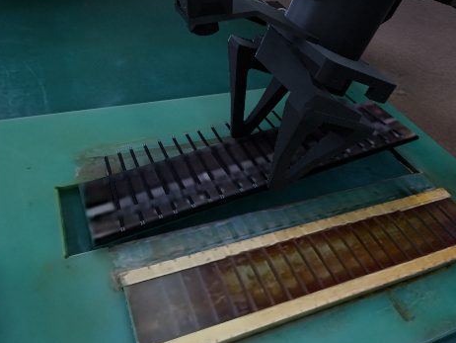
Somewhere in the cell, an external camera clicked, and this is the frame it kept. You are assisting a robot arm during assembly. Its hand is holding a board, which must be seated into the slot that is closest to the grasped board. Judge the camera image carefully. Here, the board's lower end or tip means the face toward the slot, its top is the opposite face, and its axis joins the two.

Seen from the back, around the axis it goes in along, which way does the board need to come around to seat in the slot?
Clockwise
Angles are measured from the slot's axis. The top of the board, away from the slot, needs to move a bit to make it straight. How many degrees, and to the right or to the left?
7° to the right
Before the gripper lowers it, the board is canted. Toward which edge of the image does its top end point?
Left
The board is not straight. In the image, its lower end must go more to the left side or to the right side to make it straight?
left
